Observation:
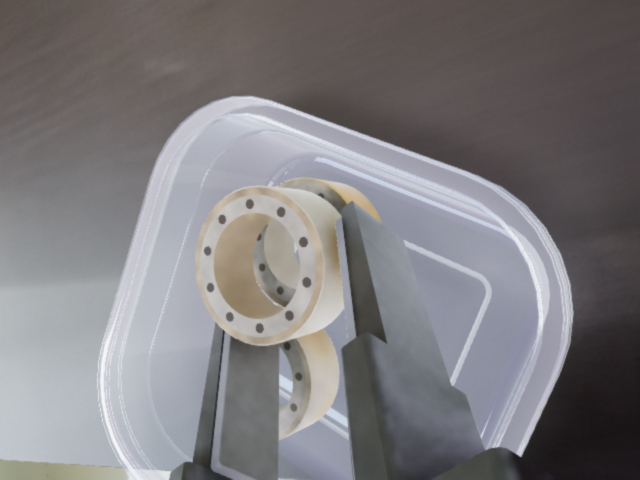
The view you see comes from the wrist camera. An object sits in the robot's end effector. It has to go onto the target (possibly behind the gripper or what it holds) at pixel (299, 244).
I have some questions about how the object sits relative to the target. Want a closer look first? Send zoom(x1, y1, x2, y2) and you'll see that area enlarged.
zoom(220, 130, 500, 410)
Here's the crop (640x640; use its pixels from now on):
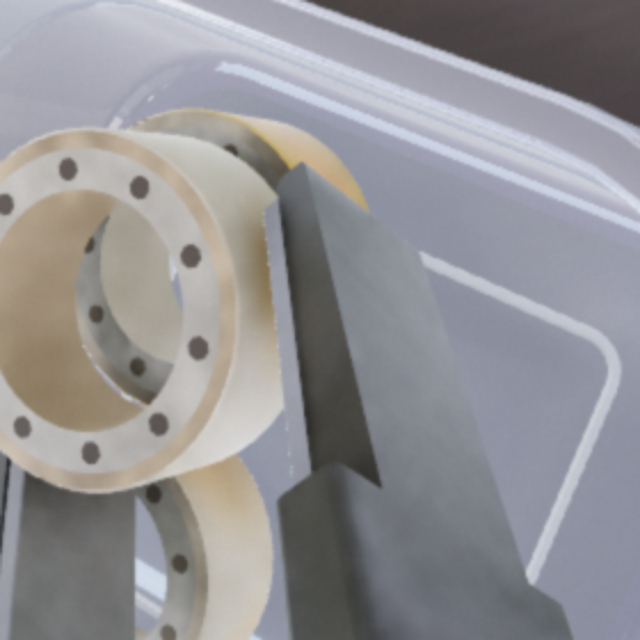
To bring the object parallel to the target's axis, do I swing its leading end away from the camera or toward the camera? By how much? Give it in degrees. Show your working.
Leading end at (165, 302)
10 mm back along its center line: (119, 306)
If it were straight, that would be at (118, 304)
The difference has a component of 0.7 px toward the camera
At about 7.03 px/mm, that's 0.7 / 7.03 = 0.1 mm
Its rear end leans asin(0.1 / 10) = 1° that way, so its leading end points away from the camera
=> 1 degree toward
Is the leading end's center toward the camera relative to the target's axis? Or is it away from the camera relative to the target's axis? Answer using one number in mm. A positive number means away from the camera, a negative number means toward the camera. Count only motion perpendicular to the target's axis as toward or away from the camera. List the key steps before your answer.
Leading end at (165, 302), target at (182, 262)
Gap along the axis ≈ 12.8 mm
Pushed straight on, it lands at (218, 298)
Its miss has a component of 34.6 px toward the camera
Scale that way ≈ 6.45 px/mm
Offset = 34.6 / 6.45 = 5.4 mm
=> -5.4
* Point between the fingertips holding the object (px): (194, 348)
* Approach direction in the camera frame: [0.51, 0.00, 0.86]
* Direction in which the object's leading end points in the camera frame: [0.50, -0.02, 0.87]
